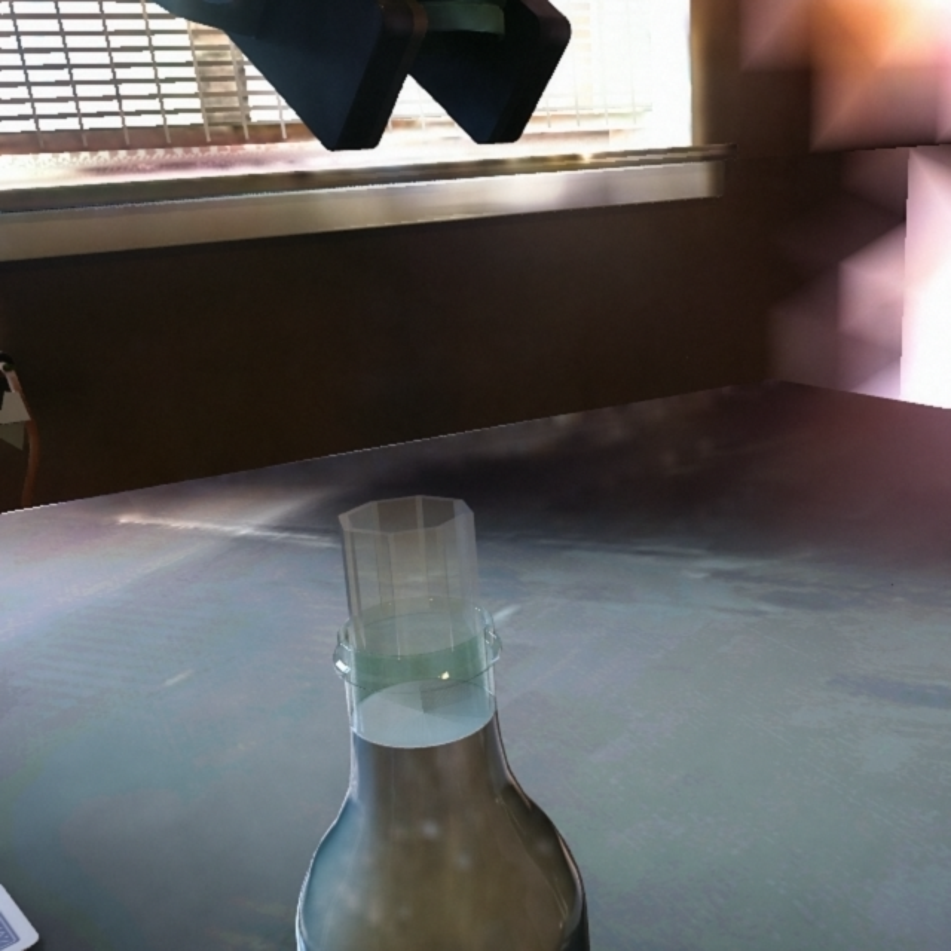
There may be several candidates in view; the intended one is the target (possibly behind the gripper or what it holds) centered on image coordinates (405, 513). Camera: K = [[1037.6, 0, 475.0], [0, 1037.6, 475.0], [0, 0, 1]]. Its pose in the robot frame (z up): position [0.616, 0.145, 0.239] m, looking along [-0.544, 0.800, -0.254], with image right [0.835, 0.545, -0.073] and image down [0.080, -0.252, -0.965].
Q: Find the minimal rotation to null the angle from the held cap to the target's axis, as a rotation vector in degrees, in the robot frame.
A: [0, 0, 0]

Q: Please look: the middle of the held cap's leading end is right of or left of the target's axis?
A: Right

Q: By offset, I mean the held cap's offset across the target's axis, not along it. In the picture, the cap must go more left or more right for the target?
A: More left

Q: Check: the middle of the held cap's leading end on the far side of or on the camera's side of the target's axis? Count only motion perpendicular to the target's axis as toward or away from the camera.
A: Far side

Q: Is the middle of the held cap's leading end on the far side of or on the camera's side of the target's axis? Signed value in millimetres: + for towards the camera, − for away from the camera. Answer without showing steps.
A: -13

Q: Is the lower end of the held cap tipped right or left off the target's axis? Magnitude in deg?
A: 0 degrees

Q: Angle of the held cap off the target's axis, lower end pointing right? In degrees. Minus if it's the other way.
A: 0

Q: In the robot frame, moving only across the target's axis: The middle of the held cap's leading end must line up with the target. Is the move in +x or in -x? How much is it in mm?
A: +x, 1 mm

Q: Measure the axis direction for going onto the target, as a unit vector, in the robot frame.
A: [0.00, 0.00, -1.00]

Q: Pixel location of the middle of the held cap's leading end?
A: (419, 45)

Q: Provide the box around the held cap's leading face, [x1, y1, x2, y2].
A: [333, 30, 504, 58]

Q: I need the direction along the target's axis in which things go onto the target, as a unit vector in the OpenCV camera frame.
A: [0.07, 0.96, 0.25]

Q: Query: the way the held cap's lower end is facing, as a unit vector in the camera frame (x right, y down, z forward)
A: [0.08, 0.96, 0.26]

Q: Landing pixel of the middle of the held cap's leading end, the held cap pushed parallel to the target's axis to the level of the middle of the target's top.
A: (455, 486)

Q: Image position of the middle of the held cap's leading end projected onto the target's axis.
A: (359, 35)
